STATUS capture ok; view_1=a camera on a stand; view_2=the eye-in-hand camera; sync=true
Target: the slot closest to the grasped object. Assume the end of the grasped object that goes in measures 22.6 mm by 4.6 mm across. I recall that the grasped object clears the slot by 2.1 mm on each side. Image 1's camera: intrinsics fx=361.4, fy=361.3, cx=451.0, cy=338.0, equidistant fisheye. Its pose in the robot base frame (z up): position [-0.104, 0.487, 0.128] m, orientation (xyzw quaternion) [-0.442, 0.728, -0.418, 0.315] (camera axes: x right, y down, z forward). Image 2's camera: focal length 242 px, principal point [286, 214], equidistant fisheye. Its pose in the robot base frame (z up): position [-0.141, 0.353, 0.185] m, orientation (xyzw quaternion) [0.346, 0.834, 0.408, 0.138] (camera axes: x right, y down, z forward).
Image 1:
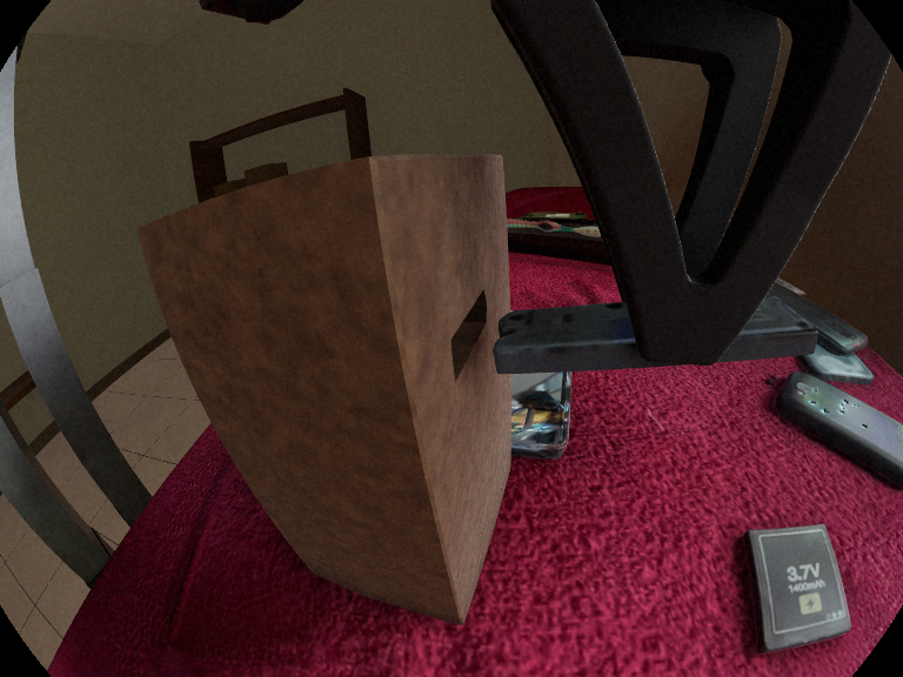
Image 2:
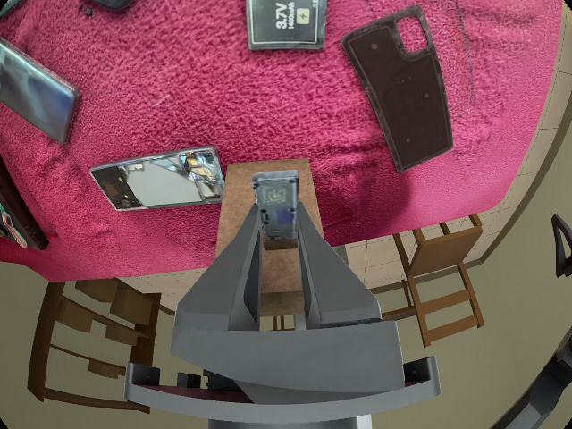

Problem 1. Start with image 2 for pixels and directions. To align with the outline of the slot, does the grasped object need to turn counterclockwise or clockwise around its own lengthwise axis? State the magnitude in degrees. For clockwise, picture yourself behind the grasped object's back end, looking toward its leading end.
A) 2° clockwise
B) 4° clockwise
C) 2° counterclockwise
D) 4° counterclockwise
C

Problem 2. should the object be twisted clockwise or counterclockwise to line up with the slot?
counterclockwise

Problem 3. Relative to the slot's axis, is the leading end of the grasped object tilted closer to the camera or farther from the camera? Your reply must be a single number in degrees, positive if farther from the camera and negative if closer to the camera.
8

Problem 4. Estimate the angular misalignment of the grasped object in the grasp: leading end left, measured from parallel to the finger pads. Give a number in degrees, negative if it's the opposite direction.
-1

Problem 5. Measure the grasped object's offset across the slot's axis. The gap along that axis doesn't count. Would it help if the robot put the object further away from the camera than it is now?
No

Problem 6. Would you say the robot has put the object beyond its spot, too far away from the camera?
Yes
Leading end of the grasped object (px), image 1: [496, 339]
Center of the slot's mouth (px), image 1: [472, 328]
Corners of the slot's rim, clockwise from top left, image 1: [485, 286], [487, 320], [455, 382], [450, 340]
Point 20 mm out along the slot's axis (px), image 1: [569, 334]
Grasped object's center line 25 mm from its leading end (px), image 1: [617, 330]
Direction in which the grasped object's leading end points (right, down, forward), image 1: [-0.93, 0.07, 0.36]
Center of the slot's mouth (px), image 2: [282, 244]
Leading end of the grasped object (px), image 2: [281, 237]
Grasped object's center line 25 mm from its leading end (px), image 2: [278, 219]
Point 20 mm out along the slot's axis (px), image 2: [280, 227]
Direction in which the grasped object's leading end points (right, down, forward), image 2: [0.04, 0.51, 0.86]
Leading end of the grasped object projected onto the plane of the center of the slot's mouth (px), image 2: [281, 241]
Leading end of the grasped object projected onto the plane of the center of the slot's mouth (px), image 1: [473, 338]

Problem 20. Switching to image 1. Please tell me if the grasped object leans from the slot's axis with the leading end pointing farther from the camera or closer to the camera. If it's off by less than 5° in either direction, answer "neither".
neither
